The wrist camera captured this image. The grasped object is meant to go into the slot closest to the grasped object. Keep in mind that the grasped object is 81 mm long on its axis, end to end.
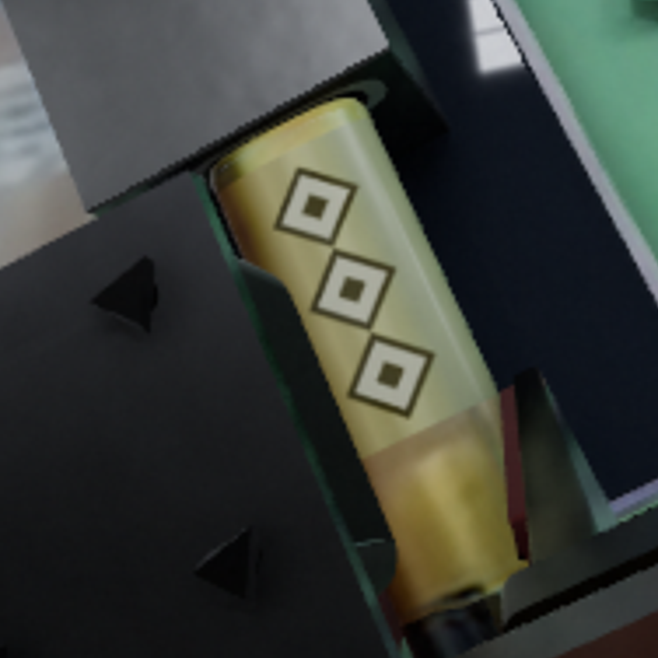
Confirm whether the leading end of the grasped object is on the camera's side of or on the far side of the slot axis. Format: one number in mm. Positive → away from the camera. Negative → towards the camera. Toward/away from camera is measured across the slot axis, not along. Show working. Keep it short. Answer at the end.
Leading end at (283, 134), slot at (284, 138)
Gap along the axis ≈ 1.7 mm
Pushed straight in, it lands at (278, 124)
Its miss has a component of 15.8 px towards the camera
Scale that way ≈ 2.79 px/mm
Offset = 15.8 / 2.79 = 5.7 mm
Answer: -5.7
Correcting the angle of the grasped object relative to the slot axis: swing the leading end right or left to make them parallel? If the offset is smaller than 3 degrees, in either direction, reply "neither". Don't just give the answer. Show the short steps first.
Leading end at (283, 134)
50 mm back along its center line: (430, 463)
If it were straight, that would be at (433, 460)
The difference has a component of 4.0 px left
At about 7.72 px/mm, that's 4.0 / 7.72 = 0.5 mm
Its rear end leans asin(0.5 / 50) = 1° that way, so its leading end points right
Answer: neither
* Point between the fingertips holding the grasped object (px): (448, 501)
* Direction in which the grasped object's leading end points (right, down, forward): [-0.41, -0.88, 0.24]
